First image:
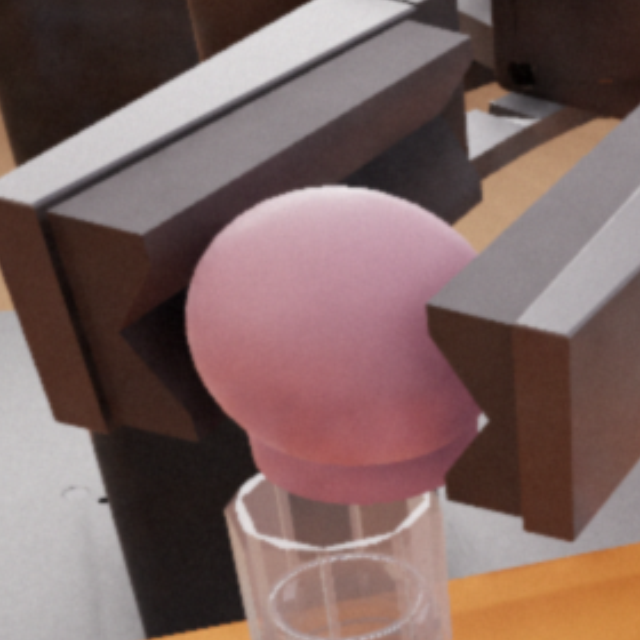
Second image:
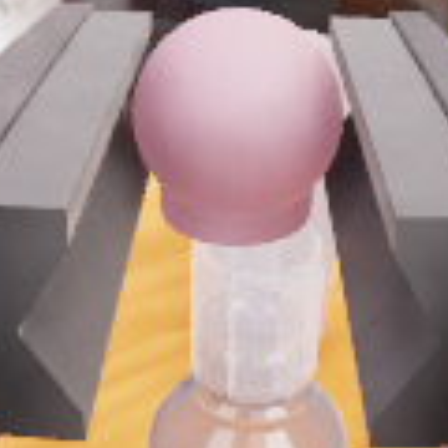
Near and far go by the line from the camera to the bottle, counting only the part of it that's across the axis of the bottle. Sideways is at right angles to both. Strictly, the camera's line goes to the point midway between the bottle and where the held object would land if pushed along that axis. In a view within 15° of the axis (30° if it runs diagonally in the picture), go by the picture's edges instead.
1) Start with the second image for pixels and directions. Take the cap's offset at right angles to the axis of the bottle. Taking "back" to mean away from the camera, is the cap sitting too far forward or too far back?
too far forward

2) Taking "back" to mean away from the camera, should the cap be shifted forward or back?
back

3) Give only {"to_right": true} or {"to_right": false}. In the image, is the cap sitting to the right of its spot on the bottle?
{"to_right": false}

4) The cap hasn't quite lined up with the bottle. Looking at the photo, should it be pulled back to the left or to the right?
It should be pulled back to the right.
